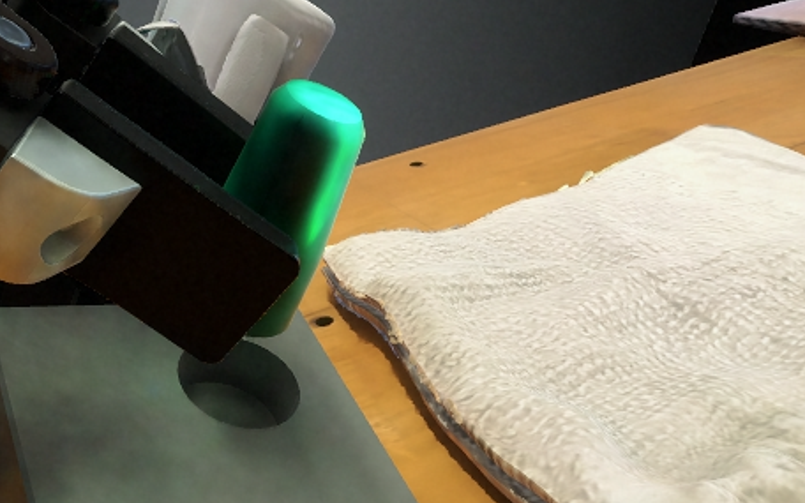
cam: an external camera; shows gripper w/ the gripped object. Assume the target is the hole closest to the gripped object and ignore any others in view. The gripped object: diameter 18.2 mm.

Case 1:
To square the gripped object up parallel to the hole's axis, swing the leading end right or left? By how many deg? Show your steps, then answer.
Leading end at (239, 298)
30 mm back along its center line: (316, 132)
If it were straight, that would be at (299, 127)
The difference has a component of 17.1 px right
At about 7.42 px/mm, that's 17.1 / 7.42 = 2.3 mm
Its back end leans asin(2.3 / 30) = 4° that way, so its leading end points left
Answer: 4° right
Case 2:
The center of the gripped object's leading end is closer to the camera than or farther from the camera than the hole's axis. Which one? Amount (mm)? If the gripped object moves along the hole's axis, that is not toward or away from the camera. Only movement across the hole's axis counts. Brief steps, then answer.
Leading end at (239, 298), hole at (239, 380)
Gap along the axis ≈ 17.3 mm
Pushed straight in, it lands at (211, 377)
Its miss has a component of 6.5 px closer to the camera
Scale that way ≈ 3.9 px/mm
Offset = 6.5 / 3.9 = 1.7 mm
Answer: 1.7 mm closer
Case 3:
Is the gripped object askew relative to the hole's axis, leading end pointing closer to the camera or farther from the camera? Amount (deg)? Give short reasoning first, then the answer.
Leading end at (239, 298)
30 mm back along its center line: (316, 132)
If it were straight, that would be at (299, 127)
The difference has a component of 2.1 px farther from the camera
At about 2.98 px/mm, that's 2.1 / 2.98 = 0.7 mm
Its back end leans asin(0.7 / 30) = 1° that way, so its leading end points closer to the camera
Answer: 1° closer
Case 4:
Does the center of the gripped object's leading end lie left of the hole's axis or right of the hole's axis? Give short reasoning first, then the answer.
Leading end at (239, 298), hole at (239, 380)
Gap along the axis ≈ 17.3 mm
Pushed straight in, it lands at (211, 377)
Its miss has a component of 27.8 px left
Scale that way ≈ 5.92 px/mm
Offset = 27.8 / 5.92 = 4.7 mm
Answer: Left
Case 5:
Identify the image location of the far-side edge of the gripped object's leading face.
(250, 270)
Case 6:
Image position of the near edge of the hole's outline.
(225, 423)
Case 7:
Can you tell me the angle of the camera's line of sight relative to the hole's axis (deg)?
49
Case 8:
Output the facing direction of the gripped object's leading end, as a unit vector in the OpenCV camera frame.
[-0.39, 0.73, 0.56]
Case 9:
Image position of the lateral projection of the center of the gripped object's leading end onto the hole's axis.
(269, 303)
